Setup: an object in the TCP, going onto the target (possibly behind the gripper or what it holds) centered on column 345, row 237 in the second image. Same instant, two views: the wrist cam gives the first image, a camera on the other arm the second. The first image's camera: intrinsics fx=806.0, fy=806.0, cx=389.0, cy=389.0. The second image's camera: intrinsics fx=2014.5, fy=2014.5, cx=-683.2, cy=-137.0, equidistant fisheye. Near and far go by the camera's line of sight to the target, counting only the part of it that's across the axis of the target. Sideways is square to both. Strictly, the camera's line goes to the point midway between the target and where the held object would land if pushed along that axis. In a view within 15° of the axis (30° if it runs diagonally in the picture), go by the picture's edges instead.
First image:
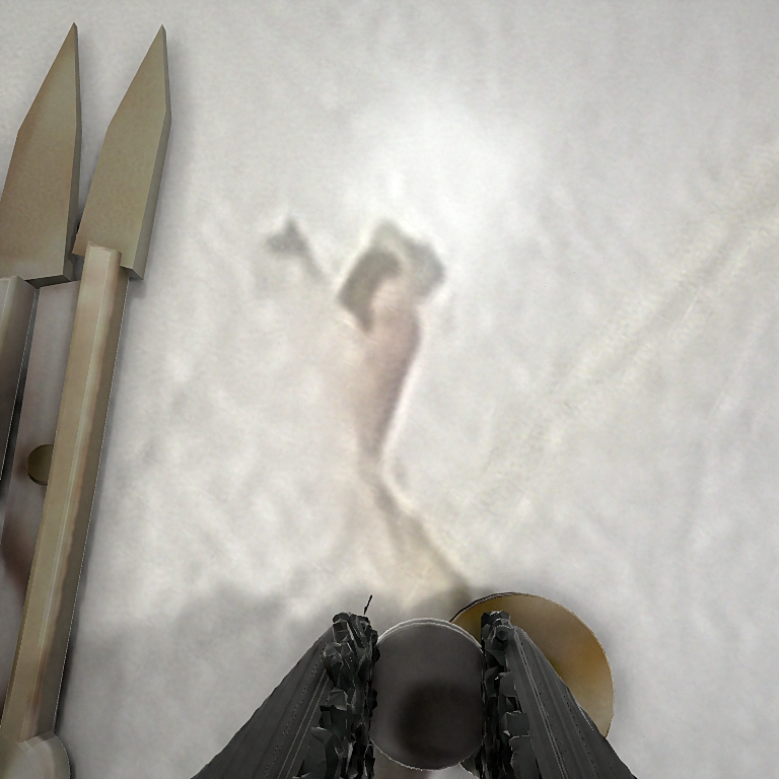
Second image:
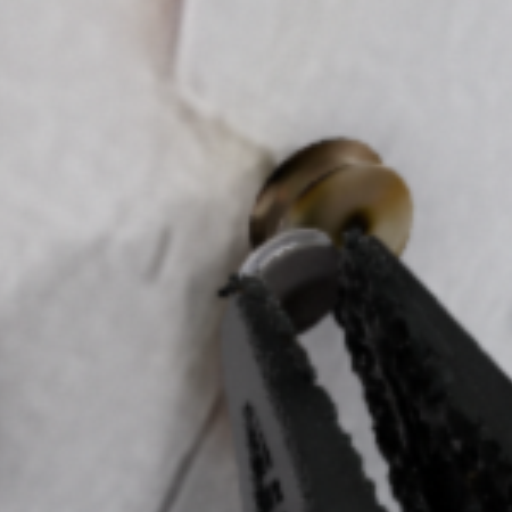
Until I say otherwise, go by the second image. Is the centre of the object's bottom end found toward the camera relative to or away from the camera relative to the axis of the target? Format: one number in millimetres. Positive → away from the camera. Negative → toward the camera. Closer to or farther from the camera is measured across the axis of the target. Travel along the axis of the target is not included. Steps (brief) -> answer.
Leading end at (283, 276), target at (345, 237)
Gap along the axis ≈ 3.0 mm
Pushed straight on, it lands at (274, 266)
Its miss has a component of 28.3 px toward the camera
Scale that way ≈ 4.98 px/mm
Offset = 28.3 / 4.98 = 5.7 mm
Answer: -5.7
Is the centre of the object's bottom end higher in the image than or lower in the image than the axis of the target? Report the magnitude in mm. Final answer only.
Lower, 10.3 mm
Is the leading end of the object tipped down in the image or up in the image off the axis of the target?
Up
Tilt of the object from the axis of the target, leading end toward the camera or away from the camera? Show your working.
Leading end at (283, 276)
10 mm back along its center line: (314, 320)
If it were straight, that would be at (314, 313)
The difference has a component of 5.5 px away from the camera
At about 5.04 px/mm, that's 5.5 / 5.04 = 1.1 mm
Its rear end leans asin(1.1 / 10) = 6° that way, so its leading end points toward the camera
Answer: Toward
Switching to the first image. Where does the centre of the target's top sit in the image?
(520, 689)
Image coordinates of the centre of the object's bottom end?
(426, 687)
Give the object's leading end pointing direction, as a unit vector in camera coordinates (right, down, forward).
[0.06, 0.11, 0.99]
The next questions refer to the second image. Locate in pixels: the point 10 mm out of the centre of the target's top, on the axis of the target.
(377, 273)
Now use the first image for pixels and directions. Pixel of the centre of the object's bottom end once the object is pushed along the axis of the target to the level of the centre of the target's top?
(427, 684)
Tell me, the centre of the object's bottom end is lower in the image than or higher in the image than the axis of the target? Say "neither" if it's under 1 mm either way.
neither
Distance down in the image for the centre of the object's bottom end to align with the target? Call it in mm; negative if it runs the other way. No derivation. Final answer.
+0.5
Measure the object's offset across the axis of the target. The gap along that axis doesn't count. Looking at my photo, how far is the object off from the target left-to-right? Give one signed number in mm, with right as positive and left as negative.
-11.7 mm
